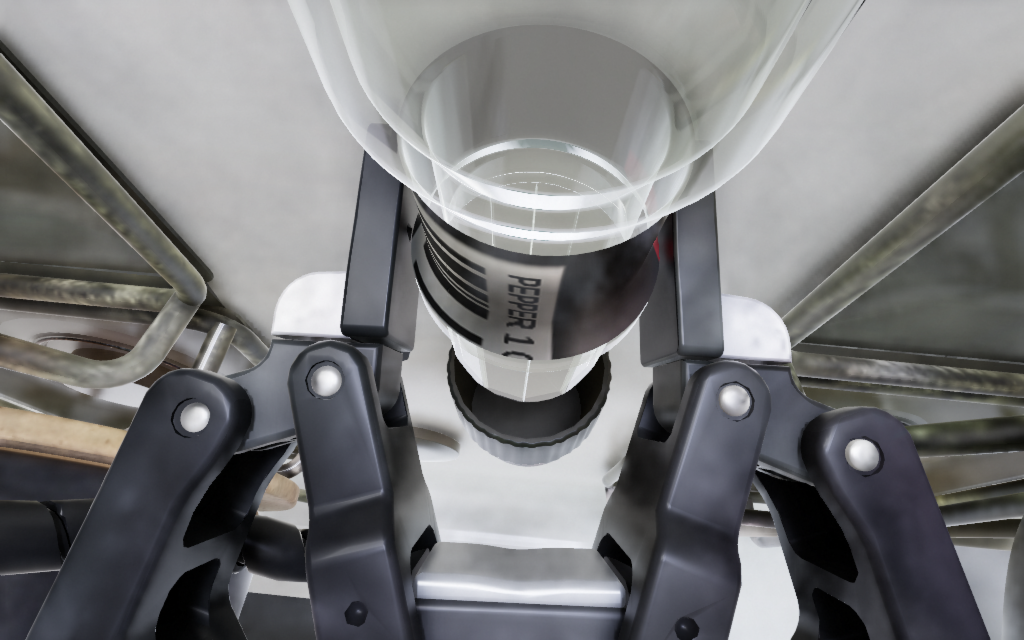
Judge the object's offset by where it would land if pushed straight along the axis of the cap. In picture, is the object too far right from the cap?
No
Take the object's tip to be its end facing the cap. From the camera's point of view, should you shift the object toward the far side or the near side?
The near side
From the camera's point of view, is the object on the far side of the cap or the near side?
The far side
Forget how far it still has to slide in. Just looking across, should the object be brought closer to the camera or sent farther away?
closer
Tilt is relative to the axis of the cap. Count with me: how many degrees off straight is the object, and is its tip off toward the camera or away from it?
6 degrees, away from the camera.
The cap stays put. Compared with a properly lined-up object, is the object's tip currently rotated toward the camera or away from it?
The tip is rotated 6° away from the camera.
